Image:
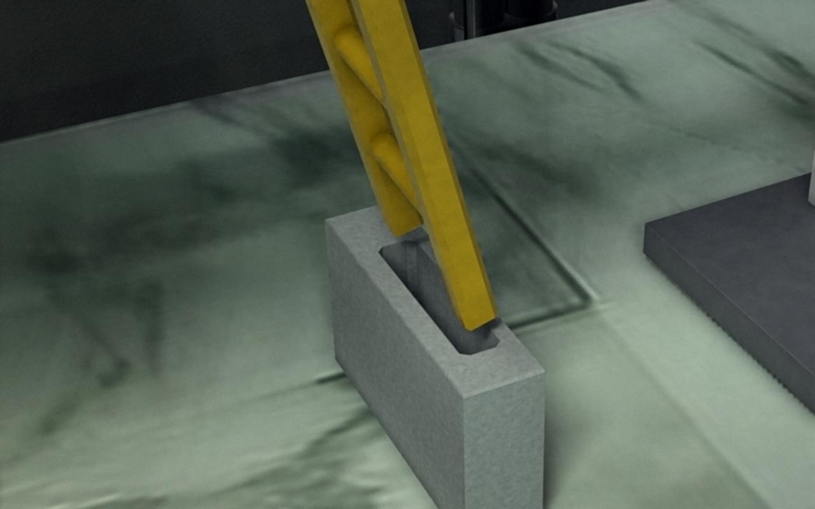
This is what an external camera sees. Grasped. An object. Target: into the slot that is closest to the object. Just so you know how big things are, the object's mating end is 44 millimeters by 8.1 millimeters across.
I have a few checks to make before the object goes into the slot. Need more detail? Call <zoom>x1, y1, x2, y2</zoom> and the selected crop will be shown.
<zoom>180, 0, 670, 490</zoom>
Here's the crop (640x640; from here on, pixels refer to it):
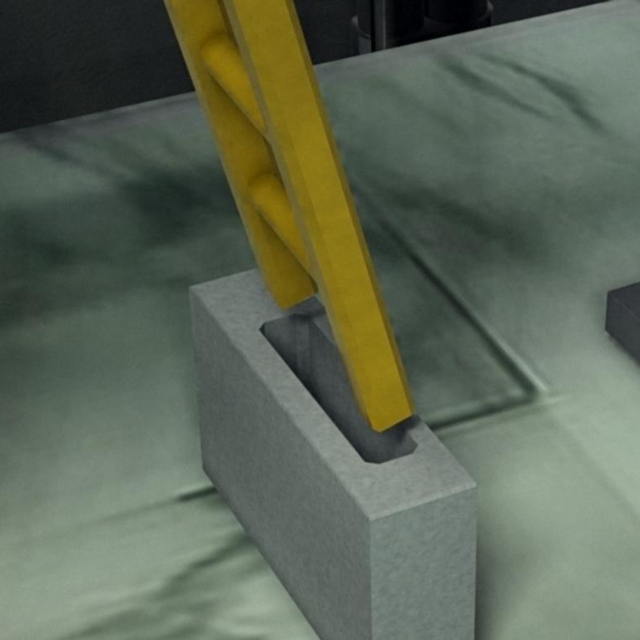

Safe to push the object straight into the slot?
No. Tilt the object's tail end 11.9 degrees right and 10.4 degrees away from the camera, pivoting on its bottom. Shift the object 0.10 cm left and 0.34 cm towards the camera. Then slide it straight in.

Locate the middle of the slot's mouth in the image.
x=335, y=384

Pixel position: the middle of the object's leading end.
x=340, y=352

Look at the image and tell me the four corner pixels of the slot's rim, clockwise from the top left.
x=255, y=325, x=304, y=311, x=422, y=450, x=369, y=467

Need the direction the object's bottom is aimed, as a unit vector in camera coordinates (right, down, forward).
[0.24, 0.69, 0.69]

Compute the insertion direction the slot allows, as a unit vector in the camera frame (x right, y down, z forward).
[0.03, 0.82, 0.57]

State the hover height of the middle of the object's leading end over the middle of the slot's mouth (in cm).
0.45 cm

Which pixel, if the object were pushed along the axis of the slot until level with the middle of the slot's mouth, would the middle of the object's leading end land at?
x=340, y=373
